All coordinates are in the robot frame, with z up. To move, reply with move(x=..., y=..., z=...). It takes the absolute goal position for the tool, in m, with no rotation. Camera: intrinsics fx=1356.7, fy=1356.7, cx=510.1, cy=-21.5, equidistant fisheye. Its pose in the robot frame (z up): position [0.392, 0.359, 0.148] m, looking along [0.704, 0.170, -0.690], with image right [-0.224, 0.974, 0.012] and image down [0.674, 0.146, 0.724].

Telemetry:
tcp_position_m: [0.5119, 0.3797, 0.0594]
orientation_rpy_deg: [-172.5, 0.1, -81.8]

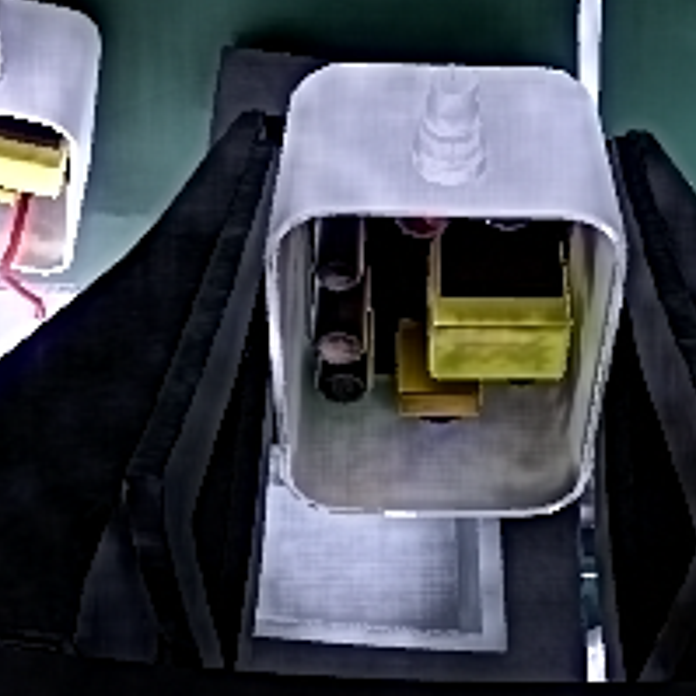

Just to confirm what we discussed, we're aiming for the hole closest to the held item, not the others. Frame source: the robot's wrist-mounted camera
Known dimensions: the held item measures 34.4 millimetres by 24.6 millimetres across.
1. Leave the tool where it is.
move(x=0.5119, y=0.3797, z=0.0594)
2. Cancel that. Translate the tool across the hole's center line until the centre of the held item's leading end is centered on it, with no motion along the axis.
move(x=0.5119, y=0.3736, z=0.0641)
